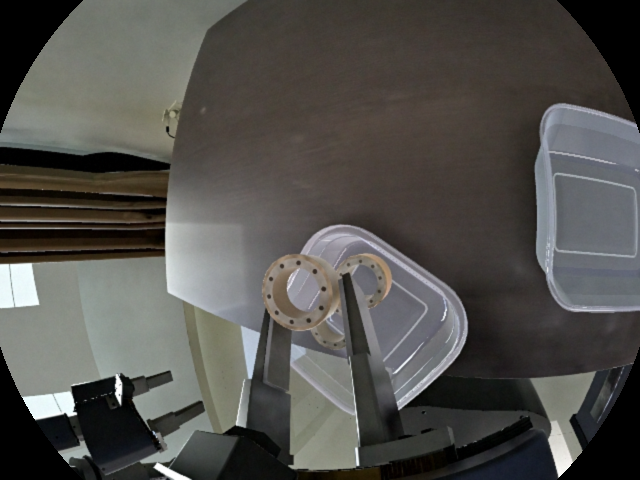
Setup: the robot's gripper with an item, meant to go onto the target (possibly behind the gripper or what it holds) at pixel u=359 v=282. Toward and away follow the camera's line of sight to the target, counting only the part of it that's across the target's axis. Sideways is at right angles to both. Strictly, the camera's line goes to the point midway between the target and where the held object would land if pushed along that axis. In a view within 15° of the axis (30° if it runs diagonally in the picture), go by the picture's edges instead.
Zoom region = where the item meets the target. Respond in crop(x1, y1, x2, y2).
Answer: crop(240, 180, 420, 360)
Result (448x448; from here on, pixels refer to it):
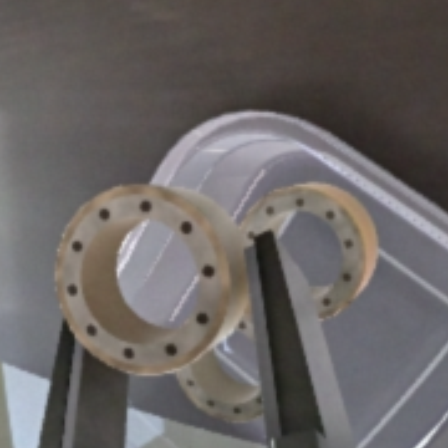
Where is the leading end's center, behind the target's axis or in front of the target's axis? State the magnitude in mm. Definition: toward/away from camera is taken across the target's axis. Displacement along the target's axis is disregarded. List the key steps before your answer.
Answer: Leading end at x=168, y=272, target at x=298, y=256
Gap along the axis ≈ 44.8 mm
Pushed straight on, it lands at x=246, y=243
Its miss has a component of 42.4 px away from the viewer
Scale that way ≈ 3.06 px/mm
Offset = 42.4 / 3.06 = 13.9 mm
Answer: Behind, 13.9 mm
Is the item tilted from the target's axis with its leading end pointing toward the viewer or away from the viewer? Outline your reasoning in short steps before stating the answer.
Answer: Leading end at x=168, y=272
10 mm back along its center line: x=151, y=277
If it were straight, that would be at x=144, y=280
The difference has a component of 7.3 px toward the viewer
At about 3.63 px/mm, that's 7.3 / 3.63 = 2.0 mm
Its rear end leans asin(2.0 / 10) = 12° that way, so its leading end points away from the viewer
Answer: Away
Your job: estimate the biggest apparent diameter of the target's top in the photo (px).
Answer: 138 px
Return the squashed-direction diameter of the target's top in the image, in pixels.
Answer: 129 px
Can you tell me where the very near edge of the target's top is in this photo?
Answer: x=360, y=228
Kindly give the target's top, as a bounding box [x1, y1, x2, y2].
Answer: [235, 187, 366, 323]
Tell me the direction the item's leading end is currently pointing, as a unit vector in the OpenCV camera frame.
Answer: [0.32, 0.09, 0.94]
